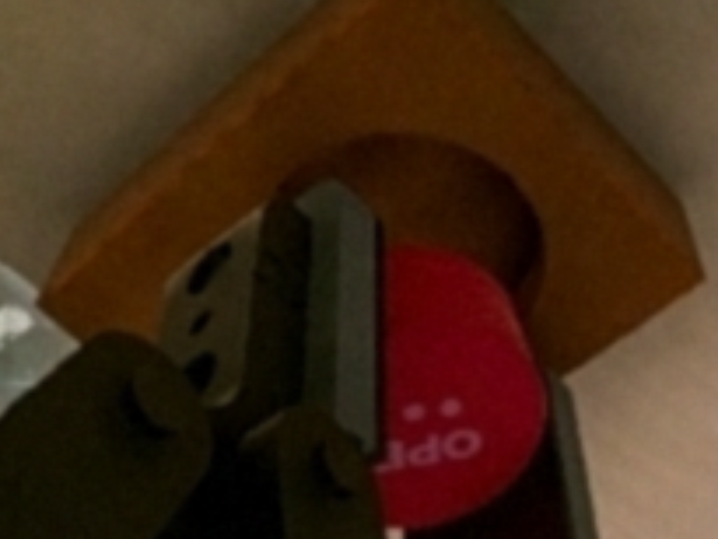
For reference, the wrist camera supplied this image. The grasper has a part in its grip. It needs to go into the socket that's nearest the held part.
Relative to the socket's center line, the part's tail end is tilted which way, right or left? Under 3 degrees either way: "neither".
right

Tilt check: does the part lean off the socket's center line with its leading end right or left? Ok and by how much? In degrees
left, 12.8 degrees

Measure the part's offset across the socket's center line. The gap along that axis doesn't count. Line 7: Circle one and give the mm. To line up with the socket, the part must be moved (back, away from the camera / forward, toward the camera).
Forward, toward the camera, 5 mm

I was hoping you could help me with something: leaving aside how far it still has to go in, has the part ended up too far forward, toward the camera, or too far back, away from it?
back

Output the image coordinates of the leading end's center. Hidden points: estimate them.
(394, 355)

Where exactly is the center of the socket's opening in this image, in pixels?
(400, 263)

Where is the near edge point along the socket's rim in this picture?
(410, 132)

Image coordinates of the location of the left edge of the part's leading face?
(267, 360)

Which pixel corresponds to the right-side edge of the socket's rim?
(544, 275)

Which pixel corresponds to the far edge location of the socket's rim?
(390, 379)

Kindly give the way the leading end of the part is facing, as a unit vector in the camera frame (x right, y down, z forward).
[-0.19, -0.51, 0.84]

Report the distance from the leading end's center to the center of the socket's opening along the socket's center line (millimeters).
11 mm

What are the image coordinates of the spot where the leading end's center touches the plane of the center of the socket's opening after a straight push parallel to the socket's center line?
(398, 299)
